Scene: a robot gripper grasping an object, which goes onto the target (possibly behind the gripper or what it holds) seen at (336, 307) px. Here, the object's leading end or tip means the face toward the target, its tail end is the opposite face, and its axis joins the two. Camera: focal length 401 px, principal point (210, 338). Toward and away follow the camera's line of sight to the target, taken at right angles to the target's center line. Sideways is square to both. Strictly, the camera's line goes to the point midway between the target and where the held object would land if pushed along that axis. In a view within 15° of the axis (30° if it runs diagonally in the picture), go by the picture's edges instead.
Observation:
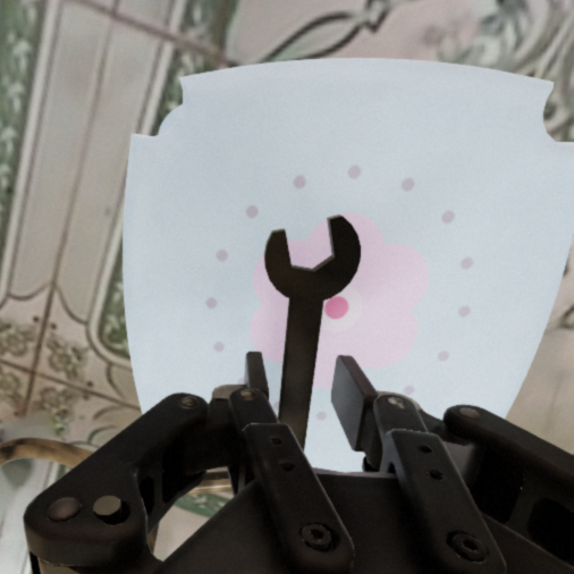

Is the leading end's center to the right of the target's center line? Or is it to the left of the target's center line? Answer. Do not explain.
Left

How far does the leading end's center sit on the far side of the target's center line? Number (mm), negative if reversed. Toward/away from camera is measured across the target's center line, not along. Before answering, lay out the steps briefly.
Leading end at (297, 384), target at (336, 307)
Gap along the axis ≈ 36.5 mm
Pushed straight on, it lands at (286, 351)
Its miss has a component of 17.6 px to the far side
Scale that way ≈ 1.86 px/mm
Offset = 17.6 / 1.86 = 9.5 mm
=> +9.5

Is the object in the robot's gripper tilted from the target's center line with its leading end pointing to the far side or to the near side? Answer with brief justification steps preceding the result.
Leading end at (297, 384)
10 mm back along its center line: (300, 397)
If it were straight, that would be at (301, 396)
The difference has a component of 0.7 px to the far side
At about 2.21 px/mm, that's 0.7 / 2.21 = 0.3 mm
Its tail end leans asin(0.3 / 10) = 2° that way, so its leading end points to the near side
=> Near side
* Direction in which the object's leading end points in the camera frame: [0.06, -0.40, 0.92]
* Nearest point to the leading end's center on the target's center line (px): (358, 333)
